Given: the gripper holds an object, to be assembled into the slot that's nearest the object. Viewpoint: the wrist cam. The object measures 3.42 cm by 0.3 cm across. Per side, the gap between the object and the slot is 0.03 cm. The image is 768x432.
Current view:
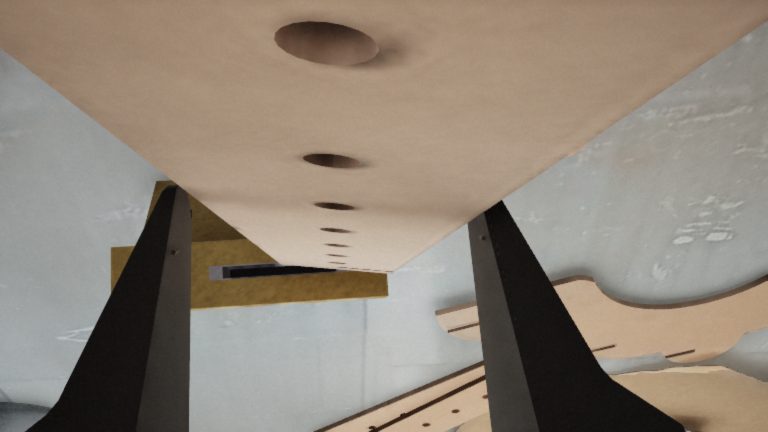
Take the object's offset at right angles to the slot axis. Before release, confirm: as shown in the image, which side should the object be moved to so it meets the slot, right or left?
Left
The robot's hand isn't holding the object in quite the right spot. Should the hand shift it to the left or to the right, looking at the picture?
It should shift it to the left.
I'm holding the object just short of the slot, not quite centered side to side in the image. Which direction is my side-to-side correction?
Leftward.
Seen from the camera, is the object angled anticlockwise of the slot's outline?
No
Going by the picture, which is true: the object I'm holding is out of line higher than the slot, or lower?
higher
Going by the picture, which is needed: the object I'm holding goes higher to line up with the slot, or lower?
lower
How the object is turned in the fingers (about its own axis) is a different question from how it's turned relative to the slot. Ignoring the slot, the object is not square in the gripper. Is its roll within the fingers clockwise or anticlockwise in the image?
Clockwise
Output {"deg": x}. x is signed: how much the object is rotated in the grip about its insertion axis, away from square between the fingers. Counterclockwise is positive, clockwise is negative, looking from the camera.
{"deg": -8}
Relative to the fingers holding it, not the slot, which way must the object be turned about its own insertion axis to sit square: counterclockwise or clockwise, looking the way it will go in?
Counterclockwise
